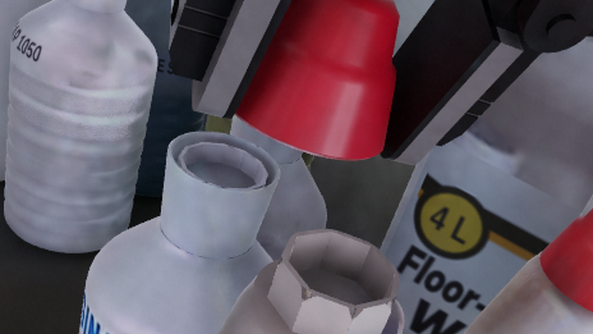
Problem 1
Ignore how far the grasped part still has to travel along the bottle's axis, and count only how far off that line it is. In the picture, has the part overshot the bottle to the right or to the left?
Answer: It has overshot to the left.

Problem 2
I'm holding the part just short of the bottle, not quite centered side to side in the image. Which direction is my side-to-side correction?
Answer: Rightward.

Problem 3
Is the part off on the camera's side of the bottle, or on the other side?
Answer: the other side

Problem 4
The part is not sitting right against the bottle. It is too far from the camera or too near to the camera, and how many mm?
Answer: Too far from the camera, by 4.7 mm.

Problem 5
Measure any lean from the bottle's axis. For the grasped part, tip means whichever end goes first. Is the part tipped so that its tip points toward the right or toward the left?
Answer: Its tip points toward the left.

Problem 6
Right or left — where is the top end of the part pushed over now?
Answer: It is pushed over to the right.

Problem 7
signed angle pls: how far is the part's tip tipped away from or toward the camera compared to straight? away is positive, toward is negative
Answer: -4°
